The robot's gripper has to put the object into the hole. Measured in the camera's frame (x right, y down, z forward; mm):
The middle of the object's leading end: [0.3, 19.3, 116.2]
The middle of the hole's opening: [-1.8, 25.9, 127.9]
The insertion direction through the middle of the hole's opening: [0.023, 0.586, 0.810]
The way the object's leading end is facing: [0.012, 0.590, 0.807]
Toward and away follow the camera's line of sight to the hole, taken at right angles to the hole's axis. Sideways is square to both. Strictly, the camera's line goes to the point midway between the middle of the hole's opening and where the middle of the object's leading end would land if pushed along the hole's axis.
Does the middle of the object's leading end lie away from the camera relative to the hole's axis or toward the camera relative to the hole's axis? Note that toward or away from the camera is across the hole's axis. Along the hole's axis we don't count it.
Toward
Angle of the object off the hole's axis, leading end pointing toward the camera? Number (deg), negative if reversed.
0.3
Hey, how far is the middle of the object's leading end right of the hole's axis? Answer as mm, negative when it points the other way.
2.4
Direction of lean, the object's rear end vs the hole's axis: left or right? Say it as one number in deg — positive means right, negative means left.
0.6
